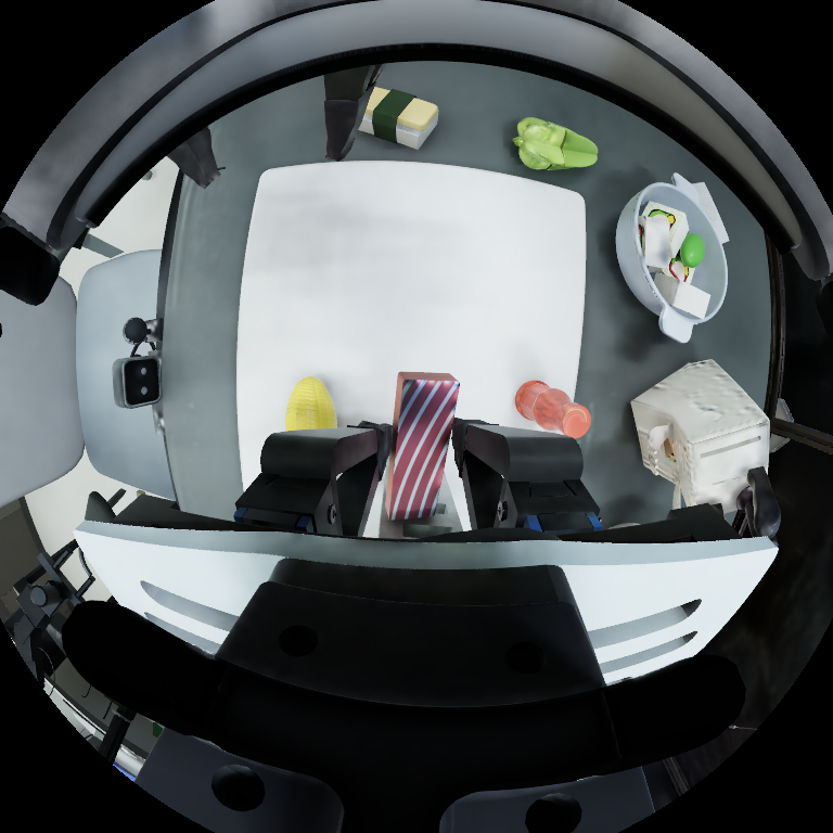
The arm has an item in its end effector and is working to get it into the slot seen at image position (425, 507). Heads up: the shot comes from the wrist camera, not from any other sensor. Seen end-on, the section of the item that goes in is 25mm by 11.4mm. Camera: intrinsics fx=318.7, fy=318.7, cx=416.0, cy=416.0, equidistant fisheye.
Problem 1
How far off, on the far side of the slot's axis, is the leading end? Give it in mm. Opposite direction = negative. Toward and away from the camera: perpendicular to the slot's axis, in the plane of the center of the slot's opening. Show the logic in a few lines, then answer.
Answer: Leading end at (409, 511), slot at (425, 507)
Gap along the axis ≈ 2.3 mm
Pushed straight in, it lands at (409, 515)
Its miss has a component of 10.4 px towards the camera
Scale that way ≈ 0.87 px/mm
Offset = 10.4 / 0.87 = 12.0 mm
Answer: -12.0
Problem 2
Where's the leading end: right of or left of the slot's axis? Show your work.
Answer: Leading end at (409, 511), slot at (425, 507)
Gap along the axis ≈ 2.3 mm
Pushed straight in, it lands at (409, 515)
Its miss has a component of 14.4 px left
Scale that way ≈ 1.8 px/mm
Offset = 14.4 / 1.8 = 8.0 mm
Answer: Left
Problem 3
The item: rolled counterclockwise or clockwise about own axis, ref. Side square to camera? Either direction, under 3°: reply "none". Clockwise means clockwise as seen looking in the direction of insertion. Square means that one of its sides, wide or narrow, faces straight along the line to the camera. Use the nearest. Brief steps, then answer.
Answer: Across its leading end, its midline runs from (386, 513) to (431, 509)
Square to the camera, that would run from (386, 508) to (432, 514)
So it's rolled about 19° counterclockwise
Answer: Counterclockwise
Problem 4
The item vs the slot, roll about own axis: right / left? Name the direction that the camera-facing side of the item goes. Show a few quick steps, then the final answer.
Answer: Across its leading end, its midline runs from (386, 513) to (431, 509)
Matched to the slot, that would run from (386, 509) to (432, 513)
So it's rolled about 14° right
Answer: Right
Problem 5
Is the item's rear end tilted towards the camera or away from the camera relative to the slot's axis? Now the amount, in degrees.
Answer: Towards, 12°
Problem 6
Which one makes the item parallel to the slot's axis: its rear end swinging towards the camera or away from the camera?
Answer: Away
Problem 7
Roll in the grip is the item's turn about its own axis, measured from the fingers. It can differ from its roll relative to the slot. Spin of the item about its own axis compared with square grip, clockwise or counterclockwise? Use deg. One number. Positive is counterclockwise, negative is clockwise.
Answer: 17
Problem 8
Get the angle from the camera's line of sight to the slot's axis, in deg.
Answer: 61°
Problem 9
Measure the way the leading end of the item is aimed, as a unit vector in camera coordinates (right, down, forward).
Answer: [-0.12, 0.90, 0.42]
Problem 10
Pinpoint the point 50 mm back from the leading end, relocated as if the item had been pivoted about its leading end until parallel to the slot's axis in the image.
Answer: (422, 422)
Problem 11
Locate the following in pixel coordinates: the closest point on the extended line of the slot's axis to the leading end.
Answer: (425, 503)
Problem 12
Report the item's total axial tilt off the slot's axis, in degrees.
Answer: 12°
